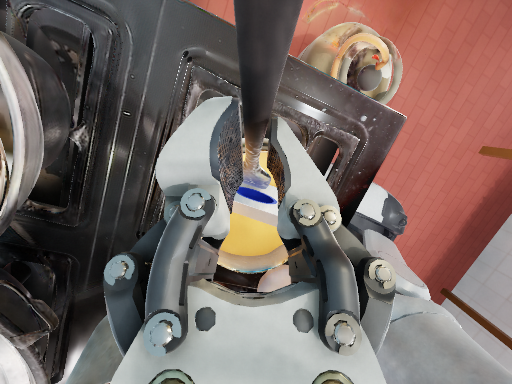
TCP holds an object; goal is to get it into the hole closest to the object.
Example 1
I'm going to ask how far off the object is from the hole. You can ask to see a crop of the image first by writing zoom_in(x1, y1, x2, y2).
zoom_in(190, 70, 340, 220)
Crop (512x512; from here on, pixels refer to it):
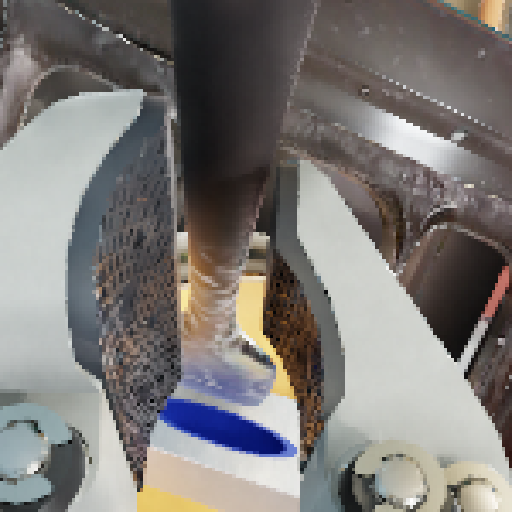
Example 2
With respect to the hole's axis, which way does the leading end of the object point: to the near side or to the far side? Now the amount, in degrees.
9 deg to the far side
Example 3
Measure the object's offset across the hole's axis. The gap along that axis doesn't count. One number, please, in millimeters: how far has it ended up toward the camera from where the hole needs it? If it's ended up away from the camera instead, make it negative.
-10 mm
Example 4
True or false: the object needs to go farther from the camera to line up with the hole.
False
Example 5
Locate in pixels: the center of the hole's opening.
(221, 427)
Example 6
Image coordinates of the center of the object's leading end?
(204, 393)
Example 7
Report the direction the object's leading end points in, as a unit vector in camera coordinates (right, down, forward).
[-0.05, 0.20, 0.98]
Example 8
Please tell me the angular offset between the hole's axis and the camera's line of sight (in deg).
19
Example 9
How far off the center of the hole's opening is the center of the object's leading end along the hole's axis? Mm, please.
Unclear at this size: roughly 0 to 8 mm. A closer look would help.
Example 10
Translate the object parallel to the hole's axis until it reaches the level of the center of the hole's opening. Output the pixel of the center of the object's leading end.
(203, 395)
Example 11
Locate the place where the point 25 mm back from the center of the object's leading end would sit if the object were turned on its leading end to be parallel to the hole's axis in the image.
(209, 362)
